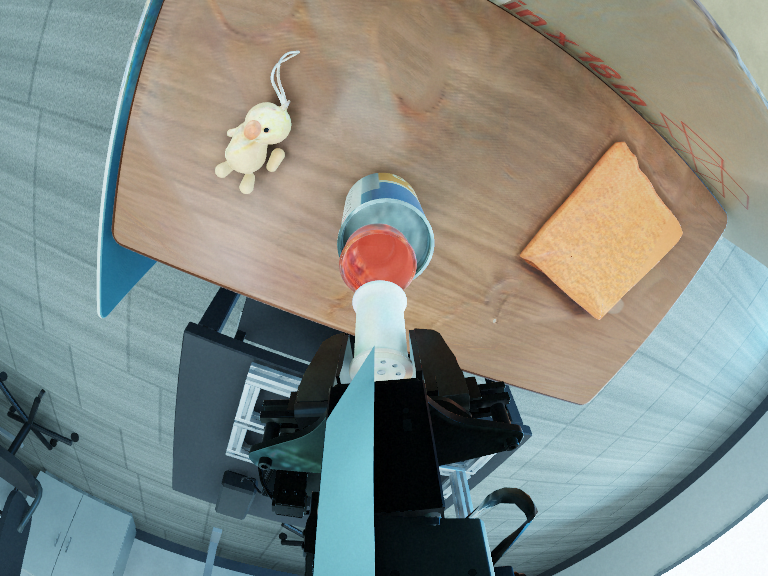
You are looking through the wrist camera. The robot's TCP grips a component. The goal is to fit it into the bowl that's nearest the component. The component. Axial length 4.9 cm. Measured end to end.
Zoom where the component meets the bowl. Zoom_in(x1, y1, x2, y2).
zoom_in(240, 150, 490, 400)
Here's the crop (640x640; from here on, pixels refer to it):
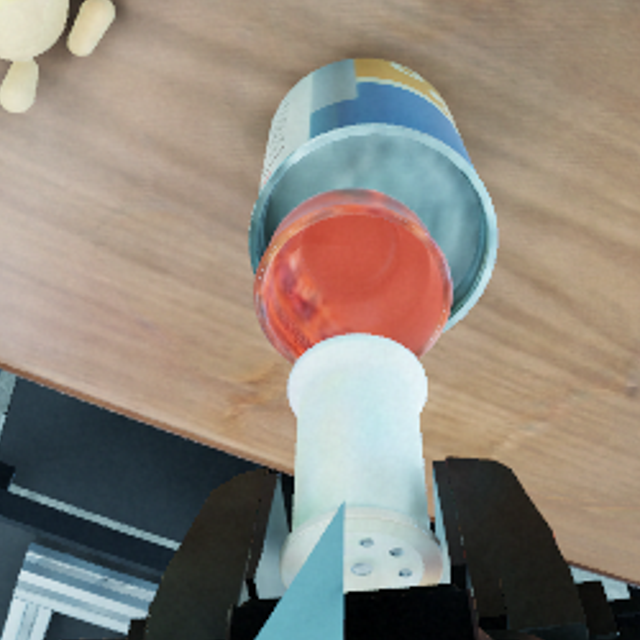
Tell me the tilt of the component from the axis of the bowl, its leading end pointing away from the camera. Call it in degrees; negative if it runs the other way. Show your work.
Leading end at x=357, y=387
30 mm back along its center line: x=360, y=492
If it were straight, that would be at x=362, y=475
The difference has a component of 18.2 px farther from the camera
At about 4.17 px/mm, that's 18.2 / 4.17 = 4.4 mm
Its back end leans asin(4.4 / 30) = 8° that way, so its leading end points closer to the camera
Answer: -8
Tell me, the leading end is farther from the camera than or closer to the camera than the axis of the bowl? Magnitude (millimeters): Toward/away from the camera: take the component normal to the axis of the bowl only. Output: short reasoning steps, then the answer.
Leading end at x=357, y=387, bowl at x=353, y=299
Gap along the axis ≈ 29.7 mm
Pushed straight in, it lands at x=353, y=320
Its miss has a component of 21.4 px farther from the camera
Scale that way ≈ 3.73 px/mm
Offset = 21.4 / 3.73 = 5.7 mm
Answer: Farther, 5.7 mm
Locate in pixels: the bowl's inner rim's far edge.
x=357, y=375
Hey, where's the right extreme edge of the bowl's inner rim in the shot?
x=443, y=293
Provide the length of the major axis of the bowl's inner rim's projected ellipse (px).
180 px
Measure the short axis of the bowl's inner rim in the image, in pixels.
159 px
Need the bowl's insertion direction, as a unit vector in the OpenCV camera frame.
[-0.04, -0.51, 0.86]
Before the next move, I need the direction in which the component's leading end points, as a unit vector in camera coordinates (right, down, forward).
[-0.02, -0.63, 0.78]
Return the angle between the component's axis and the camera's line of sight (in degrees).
41°
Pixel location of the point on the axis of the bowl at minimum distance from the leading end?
x=357, y=364
